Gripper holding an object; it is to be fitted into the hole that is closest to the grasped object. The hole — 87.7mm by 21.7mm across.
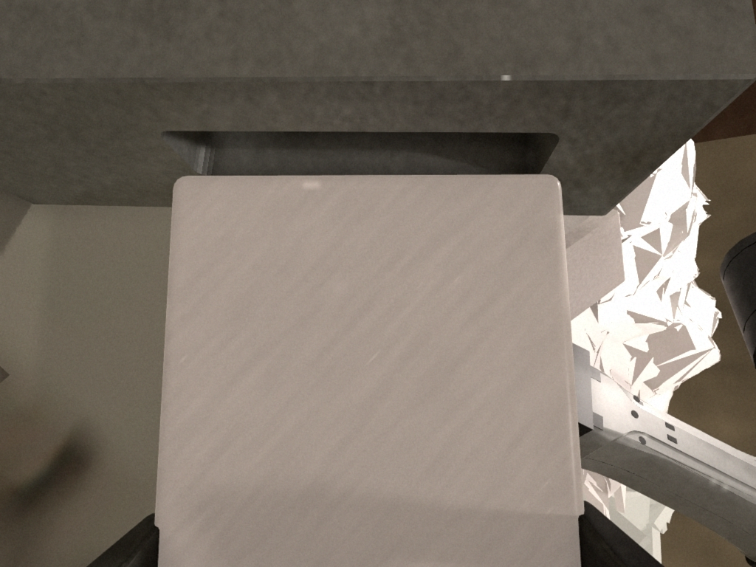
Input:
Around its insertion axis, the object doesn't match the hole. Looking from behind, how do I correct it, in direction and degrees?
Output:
Counter-clockwise by 5.5°
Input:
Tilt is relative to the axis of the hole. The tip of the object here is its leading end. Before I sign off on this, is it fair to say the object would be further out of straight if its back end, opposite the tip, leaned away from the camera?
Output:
Yes
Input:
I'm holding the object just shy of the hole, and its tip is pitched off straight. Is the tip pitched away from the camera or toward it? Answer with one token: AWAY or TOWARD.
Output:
TOWARD
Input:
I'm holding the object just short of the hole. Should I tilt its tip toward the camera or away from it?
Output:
Away from the camera.
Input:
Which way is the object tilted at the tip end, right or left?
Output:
Left
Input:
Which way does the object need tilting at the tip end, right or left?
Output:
Right
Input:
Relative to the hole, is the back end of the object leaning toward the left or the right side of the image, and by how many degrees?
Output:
Toward the right side, 4.0 degrees
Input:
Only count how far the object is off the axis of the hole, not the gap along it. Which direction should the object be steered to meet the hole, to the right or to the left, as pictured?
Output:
It should be steered to the left.
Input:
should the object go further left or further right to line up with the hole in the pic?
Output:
further left
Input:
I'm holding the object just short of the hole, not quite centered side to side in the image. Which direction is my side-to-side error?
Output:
Rightward.
